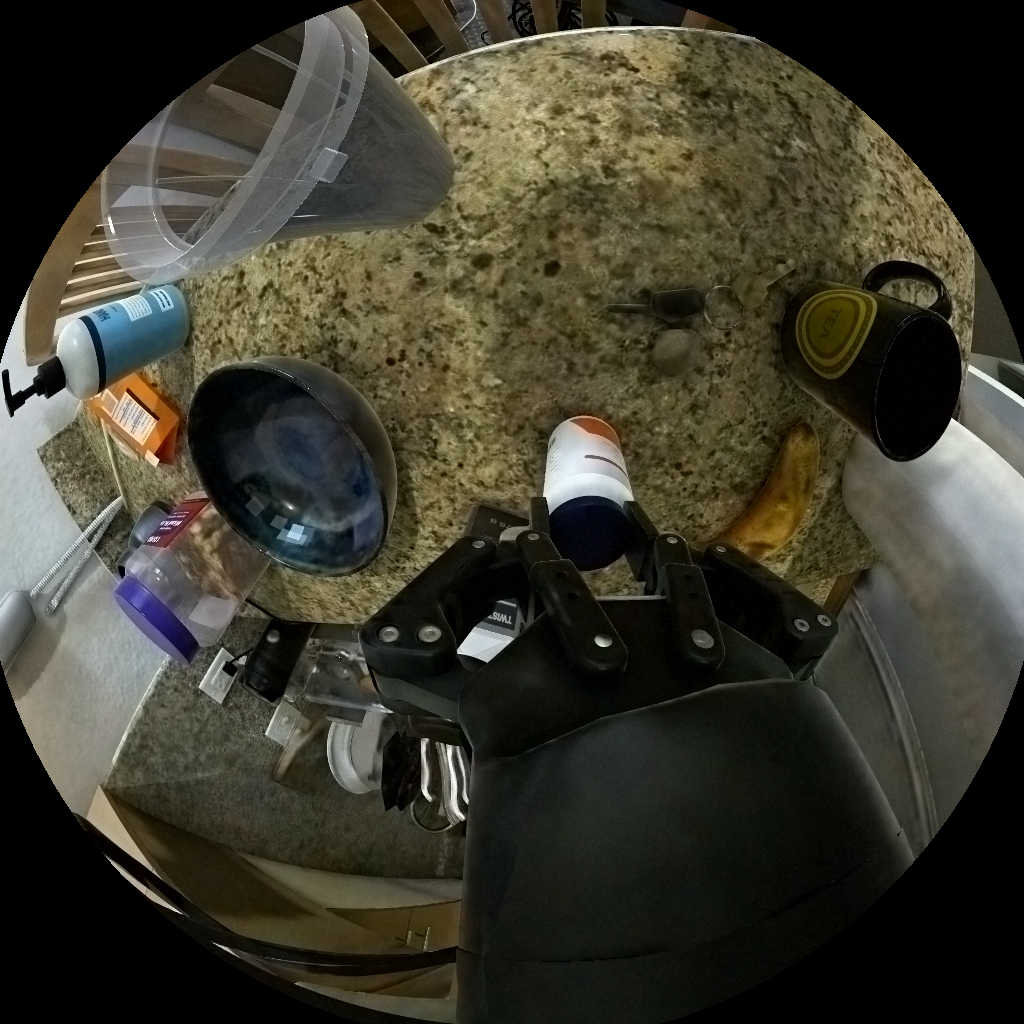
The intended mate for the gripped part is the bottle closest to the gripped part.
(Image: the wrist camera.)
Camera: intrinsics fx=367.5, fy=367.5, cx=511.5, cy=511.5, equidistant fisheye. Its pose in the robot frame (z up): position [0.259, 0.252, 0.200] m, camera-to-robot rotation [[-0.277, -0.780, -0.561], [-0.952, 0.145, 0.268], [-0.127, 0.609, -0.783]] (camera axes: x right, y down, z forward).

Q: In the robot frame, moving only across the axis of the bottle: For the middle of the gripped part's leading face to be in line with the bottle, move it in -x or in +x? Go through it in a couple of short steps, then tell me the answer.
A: Move right ≈ 1.3 mm, along [-0.11, -0.99, 0.00]
Move away from the camera ≈ 13.1 mm, along [-0.99, 0.11, 0.00]
x: 1.3 × -0.11 + 13.1 × -0.99 = -13.1 mm
Answer: -x
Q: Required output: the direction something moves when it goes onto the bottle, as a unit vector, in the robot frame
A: [0.00, 0.00, -1.00]
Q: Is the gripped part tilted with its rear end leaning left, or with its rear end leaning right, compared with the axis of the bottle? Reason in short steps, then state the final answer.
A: Leading end at [586, 531]
10 mm back along its center line: [589, 546]
If it were straight, that would be at [587, 546]
The difference has a component of 2.3 px right
At about 2.35 px/mm, that's 2.3 / 2.35 = 1.0 mm
Its rear end leans asin(1.0 / 10) = 6° that way, so its leading end points left
Answer: Right
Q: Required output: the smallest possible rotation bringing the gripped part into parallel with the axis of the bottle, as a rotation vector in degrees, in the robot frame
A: [-6, 0, 0]
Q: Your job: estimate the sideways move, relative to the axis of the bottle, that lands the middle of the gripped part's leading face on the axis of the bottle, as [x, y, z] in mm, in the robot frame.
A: [-13.1, 0.2, 0.0]
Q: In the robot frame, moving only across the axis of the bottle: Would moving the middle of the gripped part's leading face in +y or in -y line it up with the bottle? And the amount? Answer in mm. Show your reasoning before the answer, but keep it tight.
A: Move right ≈ 1.3 mm, along [-0.11, -0.99, 0.00]
Move away from the camera ≈ 13.1 mm, along [-0.99, 0.11, 0.00]
y: 1.3 × -0.99 + 13.1 × 0.11 = 0.2 mm
Answer: 0.2 mm +y
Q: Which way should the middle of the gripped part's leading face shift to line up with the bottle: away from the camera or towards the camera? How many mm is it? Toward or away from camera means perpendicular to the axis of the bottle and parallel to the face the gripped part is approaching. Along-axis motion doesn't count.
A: 13.1 mm away
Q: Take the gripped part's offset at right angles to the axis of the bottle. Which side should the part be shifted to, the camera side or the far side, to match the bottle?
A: The far side, 13.1 mm.
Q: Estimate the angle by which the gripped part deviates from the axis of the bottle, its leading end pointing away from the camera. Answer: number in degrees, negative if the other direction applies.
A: 1
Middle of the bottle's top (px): [590, 547]
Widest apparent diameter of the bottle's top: 69 px
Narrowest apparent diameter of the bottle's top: 51 px
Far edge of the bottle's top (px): [591, 571]
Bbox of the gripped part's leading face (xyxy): [543, 495, 629, 562]
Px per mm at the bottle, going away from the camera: 1.5
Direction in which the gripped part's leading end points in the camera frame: [0.03, -0.59, 0.80]
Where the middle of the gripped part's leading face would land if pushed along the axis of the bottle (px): [586, 526]
